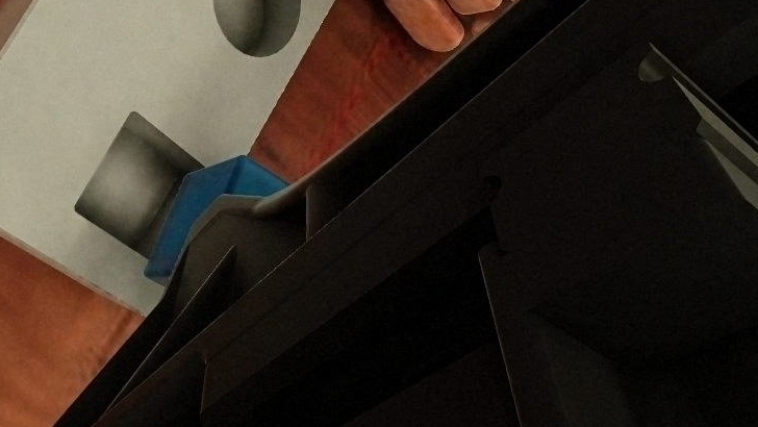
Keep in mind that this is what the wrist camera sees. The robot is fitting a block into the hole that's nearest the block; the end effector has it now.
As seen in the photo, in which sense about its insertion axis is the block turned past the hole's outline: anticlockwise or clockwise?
anticlockwise
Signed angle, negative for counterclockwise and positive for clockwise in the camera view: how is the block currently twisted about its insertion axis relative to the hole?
-3.6°
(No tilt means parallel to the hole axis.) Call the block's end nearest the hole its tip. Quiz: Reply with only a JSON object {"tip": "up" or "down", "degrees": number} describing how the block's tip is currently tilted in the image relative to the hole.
{"tip": "down", "degrees": 10.8}
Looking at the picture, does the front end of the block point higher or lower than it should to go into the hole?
lower
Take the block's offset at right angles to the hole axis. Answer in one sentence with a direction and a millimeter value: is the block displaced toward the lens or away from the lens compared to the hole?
It is displaced 15.9 mm away from the lens.
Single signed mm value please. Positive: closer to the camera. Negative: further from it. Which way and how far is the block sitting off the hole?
-15.9
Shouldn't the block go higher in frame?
Yes
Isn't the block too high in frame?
No
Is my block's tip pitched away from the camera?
Yes.
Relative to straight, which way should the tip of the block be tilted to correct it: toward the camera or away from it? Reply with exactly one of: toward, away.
toward
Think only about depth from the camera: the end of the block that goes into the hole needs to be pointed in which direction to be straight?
Toward the camera
